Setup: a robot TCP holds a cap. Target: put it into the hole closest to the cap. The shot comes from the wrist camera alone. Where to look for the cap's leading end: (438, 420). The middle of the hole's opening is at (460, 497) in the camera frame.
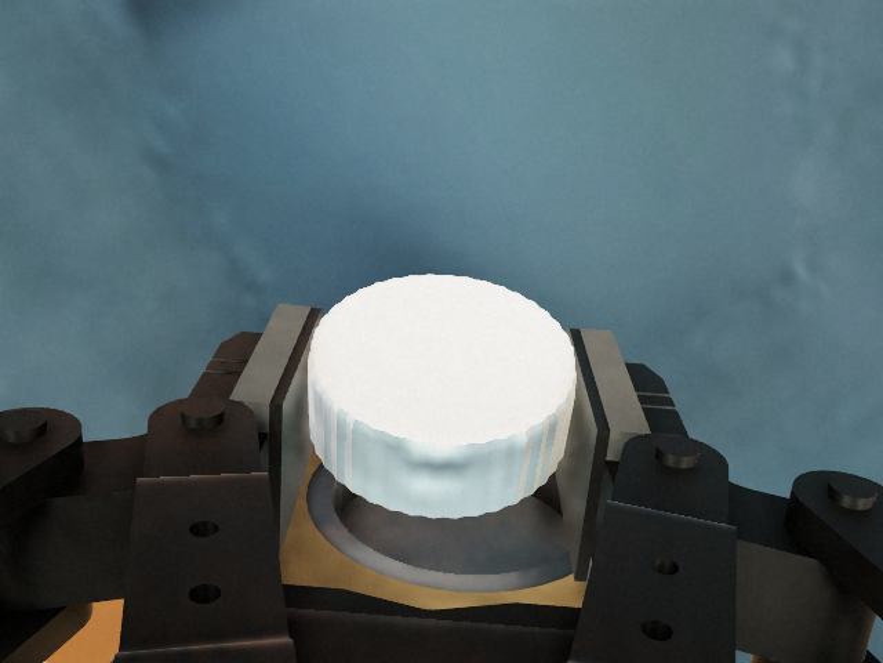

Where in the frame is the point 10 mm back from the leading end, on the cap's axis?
(442, 370)

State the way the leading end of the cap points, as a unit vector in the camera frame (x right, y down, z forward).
[-0.06, 0.78, 0.62]

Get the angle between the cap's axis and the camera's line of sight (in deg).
47 deg

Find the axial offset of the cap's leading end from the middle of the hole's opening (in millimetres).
18.4 mm

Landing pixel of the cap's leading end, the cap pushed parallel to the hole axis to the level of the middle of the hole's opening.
(429, 524)

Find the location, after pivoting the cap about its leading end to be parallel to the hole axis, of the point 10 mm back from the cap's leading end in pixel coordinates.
(443, 360)

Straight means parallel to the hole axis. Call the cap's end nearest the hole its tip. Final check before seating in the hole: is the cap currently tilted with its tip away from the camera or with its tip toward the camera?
It is tilted with its tip 16° away from the camera.

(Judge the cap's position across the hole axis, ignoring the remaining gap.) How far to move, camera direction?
8.8 mm away from the camera.

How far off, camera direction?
8.8 mm too close to the camera.
